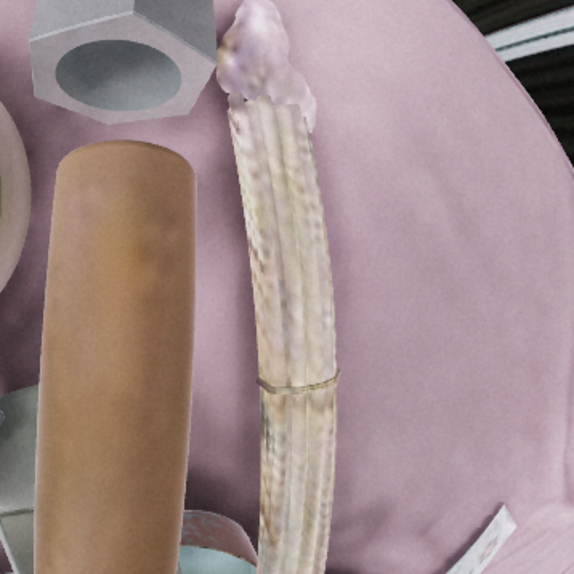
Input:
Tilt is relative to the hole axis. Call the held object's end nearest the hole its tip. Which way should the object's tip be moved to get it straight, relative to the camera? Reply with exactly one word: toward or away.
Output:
toward
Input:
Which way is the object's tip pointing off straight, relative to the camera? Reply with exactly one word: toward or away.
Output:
away
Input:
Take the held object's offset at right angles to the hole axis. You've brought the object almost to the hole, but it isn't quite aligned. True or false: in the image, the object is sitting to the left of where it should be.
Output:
False
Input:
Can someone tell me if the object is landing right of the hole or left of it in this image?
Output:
It's landing right of it.
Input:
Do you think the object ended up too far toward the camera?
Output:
Yes
